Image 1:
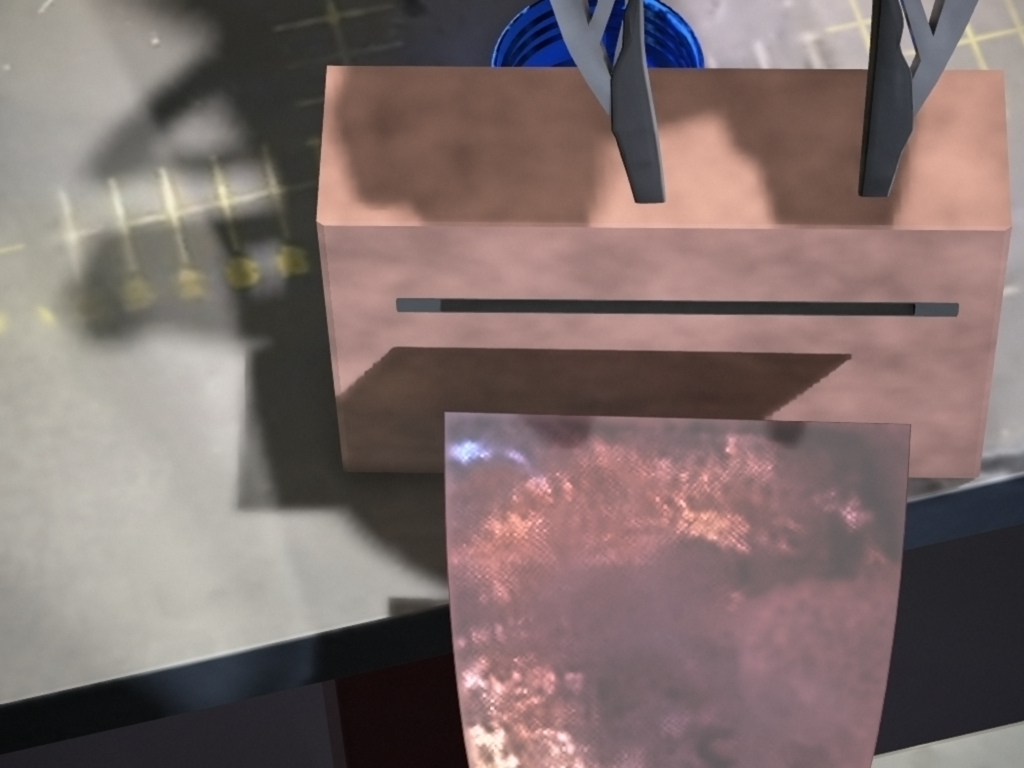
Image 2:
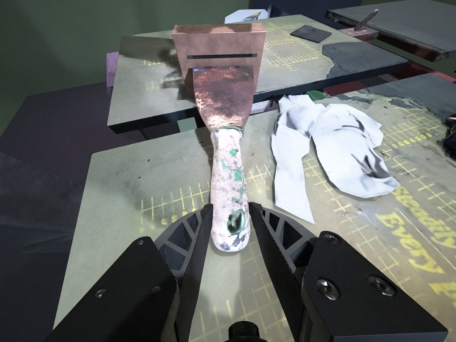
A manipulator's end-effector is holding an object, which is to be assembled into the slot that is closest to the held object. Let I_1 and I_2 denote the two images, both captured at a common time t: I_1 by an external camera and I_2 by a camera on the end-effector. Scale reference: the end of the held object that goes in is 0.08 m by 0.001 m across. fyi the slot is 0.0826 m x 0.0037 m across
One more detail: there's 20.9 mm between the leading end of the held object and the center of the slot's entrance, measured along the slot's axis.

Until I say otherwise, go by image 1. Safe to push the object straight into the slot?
No. Swing the object's back end 11 deg closer to the camera, pivoting on its leading end. Shift the object 3 mm closer to the camera. Then slide it straight in.
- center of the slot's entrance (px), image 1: x=676, y=307
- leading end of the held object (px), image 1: x=677, y=417
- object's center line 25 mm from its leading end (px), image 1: x=674, y=553
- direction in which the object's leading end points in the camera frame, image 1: [0.04, -0.92, 0.40]
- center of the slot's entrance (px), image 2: x=222, y=56
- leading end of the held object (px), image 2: x=223, y=66
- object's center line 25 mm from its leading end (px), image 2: x=223, y=79
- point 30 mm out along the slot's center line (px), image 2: x=223, y=66
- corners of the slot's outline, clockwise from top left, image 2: x=192, y=55, x=252, y=53, x=251, y=57, x=192, y=58
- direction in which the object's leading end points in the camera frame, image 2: [-0.05, -0.94, 0.33]
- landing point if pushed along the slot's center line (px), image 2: x=222, y=59
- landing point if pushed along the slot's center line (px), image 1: x=677, y=318
